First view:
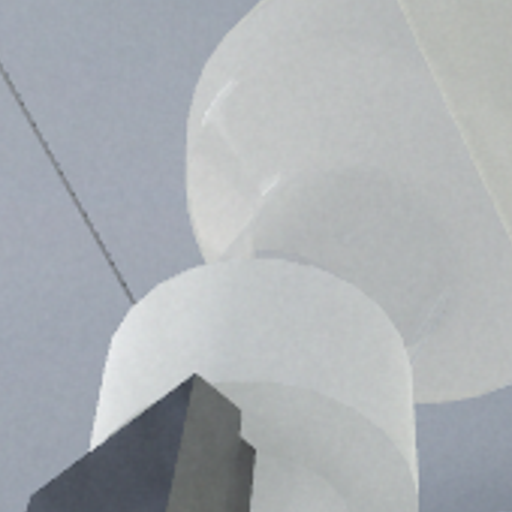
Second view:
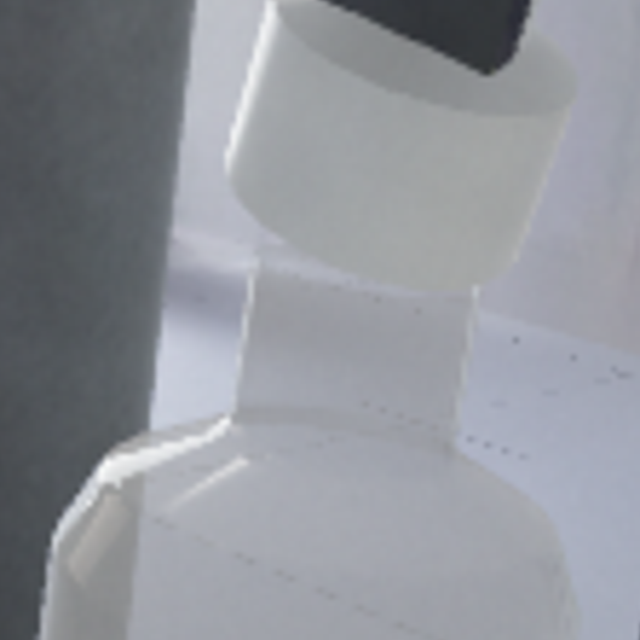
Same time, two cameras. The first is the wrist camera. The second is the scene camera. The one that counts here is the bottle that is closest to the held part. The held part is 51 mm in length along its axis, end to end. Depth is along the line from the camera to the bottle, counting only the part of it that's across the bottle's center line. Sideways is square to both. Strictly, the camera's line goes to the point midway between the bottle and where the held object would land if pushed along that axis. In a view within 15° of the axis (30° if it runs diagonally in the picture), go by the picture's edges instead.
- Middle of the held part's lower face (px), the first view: [259, 380]
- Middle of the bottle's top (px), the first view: [350, 263]
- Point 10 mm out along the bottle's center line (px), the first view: [307, 324]
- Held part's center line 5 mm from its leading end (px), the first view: [254, 420]
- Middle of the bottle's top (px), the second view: [342, 430]
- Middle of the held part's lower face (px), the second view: [373, 204]
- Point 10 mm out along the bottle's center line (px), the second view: [361, 311]
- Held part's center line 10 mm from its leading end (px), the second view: [404, 93]
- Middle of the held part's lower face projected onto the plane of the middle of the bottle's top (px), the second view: [339, 427]
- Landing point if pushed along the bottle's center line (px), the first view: [344, 261]
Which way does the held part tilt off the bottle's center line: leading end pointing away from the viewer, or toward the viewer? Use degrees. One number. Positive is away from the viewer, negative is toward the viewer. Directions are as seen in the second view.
19
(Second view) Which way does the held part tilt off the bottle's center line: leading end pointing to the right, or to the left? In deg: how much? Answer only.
Left, 7 degrees
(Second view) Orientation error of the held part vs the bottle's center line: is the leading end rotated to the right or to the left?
Left
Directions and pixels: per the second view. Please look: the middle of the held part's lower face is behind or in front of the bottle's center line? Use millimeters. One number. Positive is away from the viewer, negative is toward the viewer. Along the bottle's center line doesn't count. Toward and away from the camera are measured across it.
0.6
